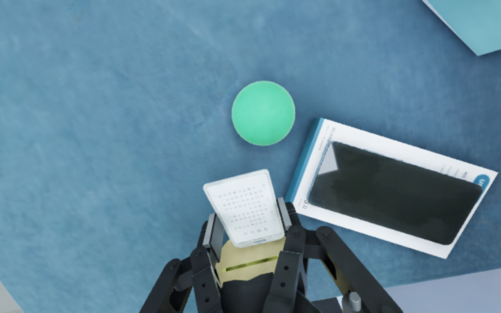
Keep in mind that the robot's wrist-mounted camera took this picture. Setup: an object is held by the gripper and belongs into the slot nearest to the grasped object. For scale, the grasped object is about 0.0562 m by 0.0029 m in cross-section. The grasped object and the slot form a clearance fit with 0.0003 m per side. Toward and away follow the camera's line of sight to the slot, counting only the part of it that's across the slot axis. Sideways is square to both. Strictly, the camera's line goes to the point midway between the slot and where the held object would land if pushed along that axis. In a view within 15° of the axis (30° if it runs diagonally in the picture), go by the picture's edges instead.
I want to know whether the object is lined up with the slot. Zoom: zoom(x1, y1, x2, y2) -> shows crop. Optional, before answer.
zoom(170, 120, 340, 290)
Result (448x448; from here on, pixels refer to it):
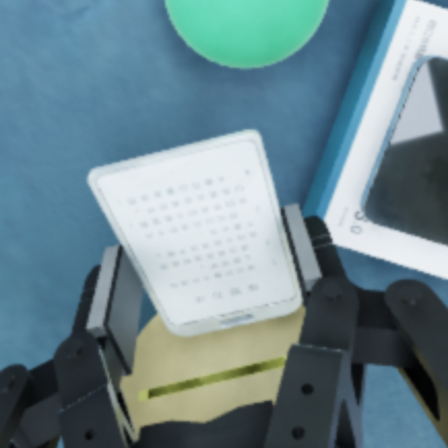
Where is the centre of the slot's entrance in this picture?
(217, 377)
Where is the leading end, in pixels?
(238, 323)
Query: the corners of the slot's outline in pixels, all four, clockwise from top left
(148, 389), (287, 355), (289, 364), (147, 399)
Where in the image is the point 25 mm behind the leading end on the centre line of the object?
(224, 286)
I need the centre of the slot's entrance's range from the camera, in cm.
22.0 cm
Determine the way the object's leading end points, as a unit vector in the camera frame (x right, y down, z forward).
[0.25, 0.81, 0.54]
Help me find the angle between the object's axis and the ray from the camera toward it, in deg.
33
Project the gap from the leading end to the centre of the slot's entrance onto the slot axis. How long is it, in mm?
2.3 mm
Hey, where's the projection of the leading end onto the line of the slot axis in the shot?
(215, 374)
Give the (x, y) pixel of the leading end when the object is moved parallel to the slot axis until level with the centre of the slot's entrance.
(240, 326)
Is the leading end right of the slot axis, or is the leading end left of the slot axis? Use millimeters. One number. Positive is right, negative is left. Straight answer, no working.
17.5
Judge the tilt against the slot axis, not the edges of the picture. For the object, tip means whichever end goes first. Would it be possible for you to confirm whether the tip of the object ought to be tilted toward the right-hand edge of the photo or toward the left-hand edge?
It ought to be tilted toward the right-hand edge.
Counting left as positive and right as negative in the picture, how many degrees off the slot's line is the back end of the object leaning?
-3°
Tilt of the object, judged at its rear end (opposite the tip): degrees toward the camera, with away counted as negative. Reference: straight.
3°
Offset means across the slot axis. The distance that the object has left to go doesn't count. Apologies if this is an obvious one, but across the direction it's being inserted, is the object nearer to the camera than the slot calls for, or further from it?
further
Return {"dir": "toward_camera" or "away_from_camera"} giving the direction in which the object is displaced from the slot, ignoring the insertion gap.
{"dir": "away_from_camera"}
